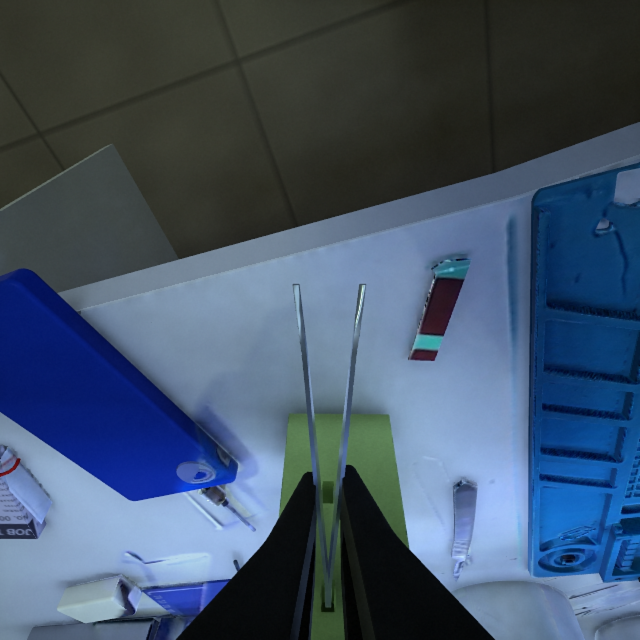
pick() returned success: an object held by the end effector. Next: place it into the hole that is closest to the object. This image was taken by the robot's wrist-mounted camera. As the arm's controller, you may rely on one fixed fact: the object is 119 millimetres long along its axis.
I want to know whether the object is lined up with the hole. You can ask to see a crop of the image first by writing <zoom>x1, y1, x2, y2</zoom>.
<zoom>270, 520, 380, 630</zoom>
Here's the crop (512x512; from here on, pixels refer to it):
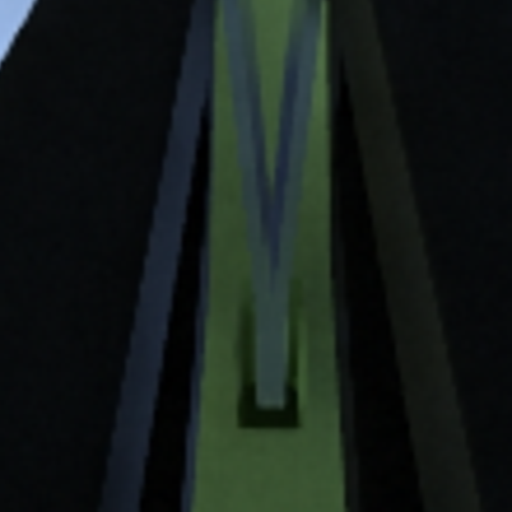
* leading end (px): [270, 371]
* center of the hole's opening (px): [271, 350]
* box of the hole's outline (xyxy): [233, 276, 308, 429]
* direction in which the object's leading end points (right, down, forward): [0.01, 0.84, 0.54]
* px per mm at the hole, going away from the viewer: 15.5
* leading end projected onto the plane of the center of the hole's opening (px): [270, 375]

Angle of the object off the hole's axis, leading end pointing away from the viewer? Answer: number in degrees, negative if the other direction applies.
-4.8

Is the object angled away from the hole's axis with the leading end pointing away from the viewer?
no

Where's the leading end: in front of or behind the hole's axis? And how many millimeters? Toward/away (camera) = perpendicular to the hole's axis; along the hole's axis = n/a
in front, 1.6 mm

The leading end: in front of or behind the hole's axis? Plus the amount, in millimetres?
in front, 1.6 mm
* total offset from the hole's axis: 1.6 mm
